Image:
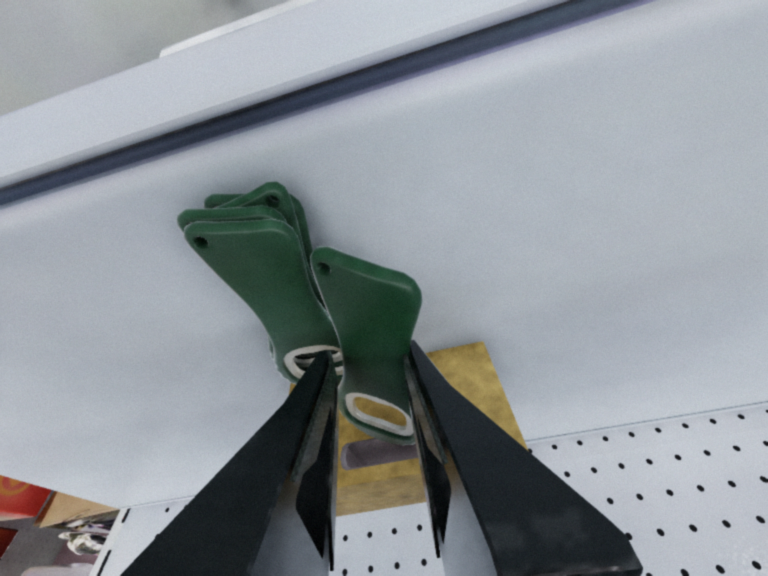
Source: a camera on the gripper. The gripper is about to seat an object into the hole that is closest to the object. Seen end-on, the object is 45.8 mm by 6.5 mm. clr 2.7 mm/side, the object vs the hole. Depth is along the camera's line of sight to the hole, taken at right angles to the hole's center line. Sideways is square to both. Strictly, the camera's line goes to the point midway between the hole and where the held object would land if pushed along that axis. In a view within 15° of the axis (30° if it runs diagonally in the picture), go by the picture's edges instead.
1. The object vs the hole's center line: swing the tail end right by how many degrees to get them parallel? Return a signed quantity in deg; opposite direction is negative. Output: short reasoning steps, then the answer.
Leading end at (382, 437)
50 mm back along its center line: (374, 377)
If it were straight, that would be at (354, 388)
The difference has a component of 22.9 px right
At about 2.51 px/mm, that's 22.9 / 2.51 = 9.1 mm
Its tail end leans asin(9.1 / 50) = 10° that way, so its leading end points left
Answer: -10
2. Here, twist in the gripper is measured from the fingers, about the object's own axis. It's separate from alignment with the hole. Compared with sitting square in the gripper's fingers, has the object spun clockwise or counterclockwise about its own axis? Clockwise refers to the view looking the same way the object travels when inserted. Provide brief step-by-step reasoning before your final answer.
Across its leading end, its midline runs from (369, 432) to (396, 441)
Square in the fingers, that would run from (368, 438) to (397, 435)
So it's rolled about 25° clockwise
Answer: clockwise
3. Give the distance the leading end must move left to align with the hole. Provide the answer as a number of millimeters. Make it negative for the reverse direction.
-1.7
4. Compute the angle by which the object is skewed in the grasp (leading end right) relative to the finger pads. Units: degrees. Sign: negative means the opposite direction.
1
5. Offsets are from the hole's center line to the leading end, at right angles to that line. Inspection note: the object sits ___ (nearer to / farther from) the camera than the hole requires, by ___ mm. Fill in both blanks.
Farther from, 4.2 mm
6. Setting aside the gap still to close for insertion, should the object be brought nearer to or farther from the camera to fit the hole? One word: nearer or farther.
nearer
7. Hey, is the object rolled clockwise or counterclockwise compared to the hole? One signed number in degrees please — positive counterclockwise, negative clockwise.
-25
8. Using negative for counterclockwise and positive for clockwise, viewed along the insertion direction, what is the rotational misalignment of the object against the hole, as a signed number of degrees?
+25°
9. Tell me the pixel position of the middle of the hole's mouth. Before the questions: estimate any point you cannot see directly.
(393, 447)
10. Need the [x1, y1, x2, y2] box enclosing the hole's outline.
[345, 427, 444, 469]
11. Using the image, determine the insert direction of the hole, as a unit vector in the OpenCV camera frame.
[0.23, 0.72, 0.66]
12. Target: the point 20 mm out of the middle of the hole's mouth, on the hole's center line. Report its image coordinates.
(384, 432)
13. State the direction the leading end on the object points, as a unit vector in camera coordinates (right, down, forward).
[0.07, 0.79, 0.61]
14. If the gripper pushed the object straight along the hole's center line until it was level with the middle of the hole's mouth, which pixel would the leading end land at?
(386, 443)
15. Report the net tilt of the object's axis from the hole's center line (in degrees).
11 degrees
